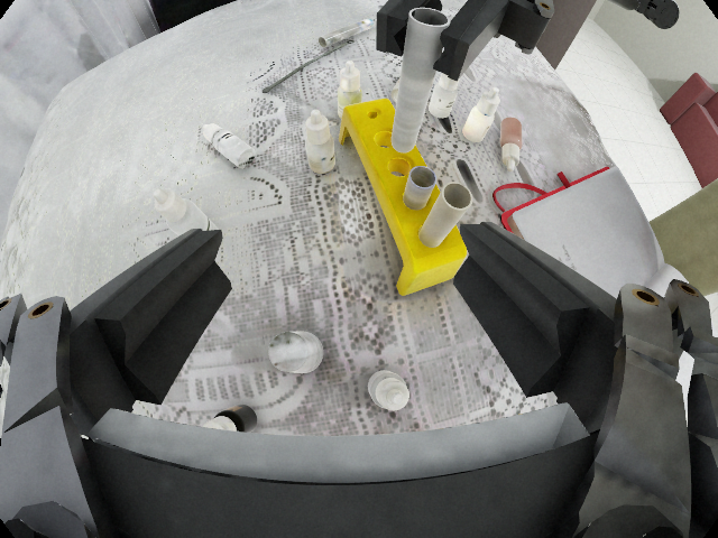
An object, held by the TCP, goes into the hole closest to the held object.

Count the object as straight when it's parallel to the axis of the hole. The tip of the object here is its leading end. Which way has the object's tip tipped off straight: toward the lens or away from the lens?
Away from the lens, by 4°.

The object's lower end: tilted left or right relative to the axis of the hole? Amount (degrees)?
0°

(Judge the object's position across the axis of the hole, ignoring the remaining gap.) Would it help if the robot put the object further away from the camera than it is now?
No
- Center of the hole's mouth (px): [399, 166]
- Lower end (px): [402, 146]
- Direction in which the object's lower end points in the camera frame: [0.00, 0.21, 0.98]
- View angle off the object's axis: 37°
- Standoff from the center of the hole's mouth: 19.7 mm
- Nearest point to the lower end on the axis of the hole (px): [403, 149]
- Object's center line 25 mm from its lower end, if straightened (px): [408, 120]
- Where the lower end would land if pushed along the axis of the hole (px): [398, 163]
